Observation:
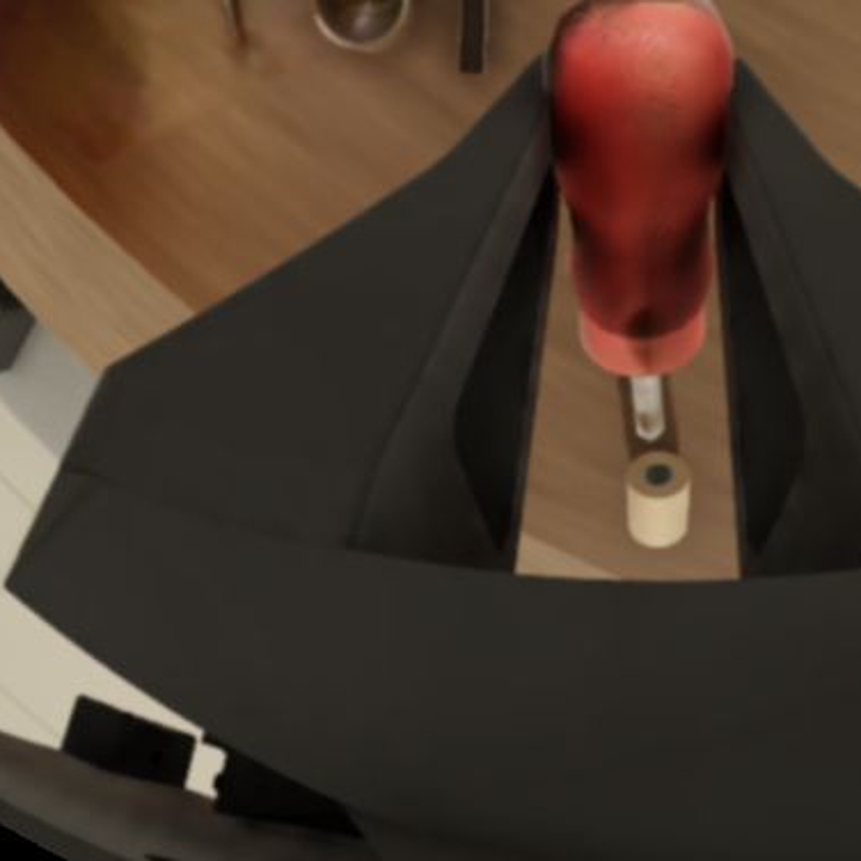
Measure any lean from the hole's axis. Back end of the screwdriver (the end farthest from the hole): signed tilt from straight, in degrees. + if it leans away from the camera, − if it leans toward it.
-4°
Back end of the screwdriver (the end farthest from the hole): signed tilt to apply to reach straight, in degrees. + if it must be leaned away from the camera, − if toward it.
4°
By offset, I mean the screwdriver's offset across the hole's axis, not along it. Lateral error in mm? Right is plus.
-1.4 mm
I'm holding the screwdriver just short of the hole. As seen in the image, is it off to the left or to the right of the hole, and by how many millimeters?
To the left, 1.4 mm
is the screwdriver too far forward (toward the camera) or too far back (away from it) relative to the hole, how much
too far forward, 5.5 mm
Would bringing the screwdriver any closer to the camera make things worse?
Yes
